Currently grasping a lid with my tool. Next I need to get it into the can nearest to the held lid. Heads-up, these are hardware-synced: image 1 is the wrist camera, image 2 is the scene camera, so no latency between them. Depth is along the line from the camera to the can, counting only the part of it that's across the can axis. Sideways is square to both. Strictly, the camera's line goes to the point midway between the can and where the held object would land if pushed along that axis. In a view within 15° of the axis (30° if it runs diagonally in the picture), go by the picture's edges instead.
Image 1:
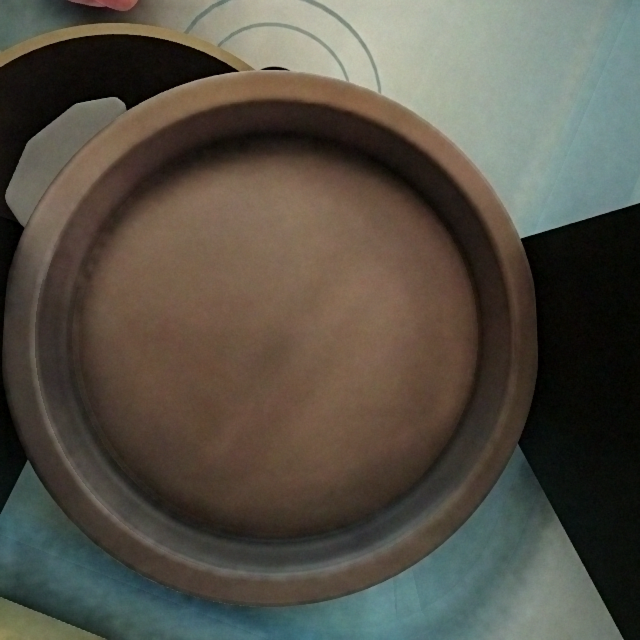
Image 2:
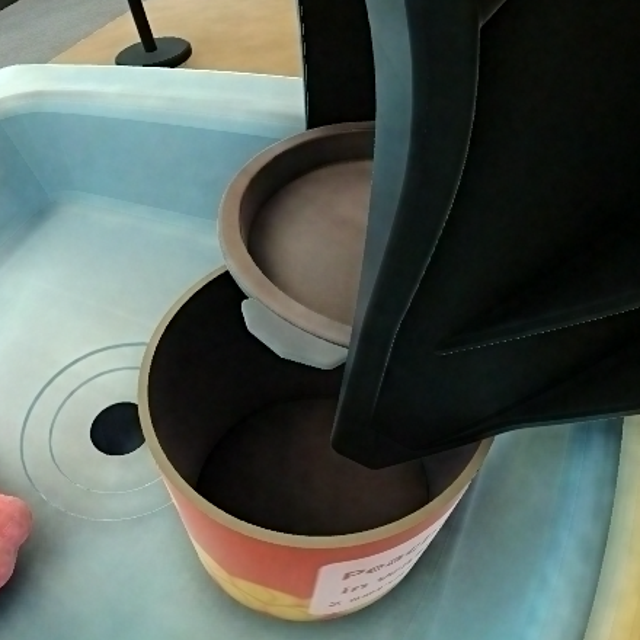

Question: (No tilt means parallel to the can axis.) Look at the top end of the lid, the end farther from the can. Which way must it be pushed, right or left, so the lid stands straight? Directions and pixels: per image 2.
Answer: Left

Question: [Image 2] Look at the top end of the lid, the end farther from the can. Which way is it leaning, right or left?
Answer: Right

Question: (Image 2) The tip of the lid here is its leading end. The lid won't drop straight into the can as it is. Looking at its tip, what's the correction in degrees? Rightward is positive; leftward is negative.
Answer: +2°

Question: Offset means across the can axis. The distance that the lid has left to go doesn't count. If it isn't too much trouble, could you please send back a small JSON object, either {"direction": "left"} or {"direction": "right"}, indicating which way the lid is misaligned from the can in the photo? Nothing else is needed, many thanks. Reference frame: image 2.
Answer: {"direction": "right"}

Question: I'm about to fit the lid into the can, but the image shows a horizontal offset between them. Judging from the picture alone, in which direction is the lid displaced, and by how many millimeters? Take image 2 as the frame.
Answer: Right, 11 mm.

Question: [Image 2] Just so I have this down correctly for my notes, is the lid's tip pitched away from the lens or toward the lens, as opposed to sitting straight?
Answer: Toward

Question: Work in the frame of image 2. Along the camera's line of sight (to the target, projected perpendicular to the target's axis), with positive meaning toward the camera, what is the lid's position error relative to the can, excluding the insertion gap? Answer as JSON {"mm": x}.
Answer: {"mm": -25}
